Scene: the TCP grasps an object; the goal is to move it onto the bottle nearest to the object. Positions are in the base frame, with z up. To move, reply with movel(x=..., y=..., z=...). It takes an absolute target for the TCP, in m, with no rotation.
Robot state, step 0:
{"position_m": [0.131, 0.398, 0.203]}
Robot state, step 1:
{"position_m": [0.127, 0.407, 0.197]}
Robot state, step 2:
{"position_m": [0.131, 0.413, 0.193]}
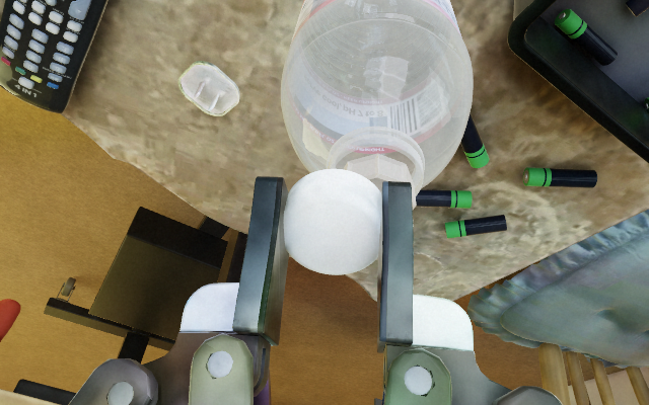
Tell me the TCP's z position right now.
0.193
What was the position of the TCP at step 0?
[0.131, 0.398, 0.203]
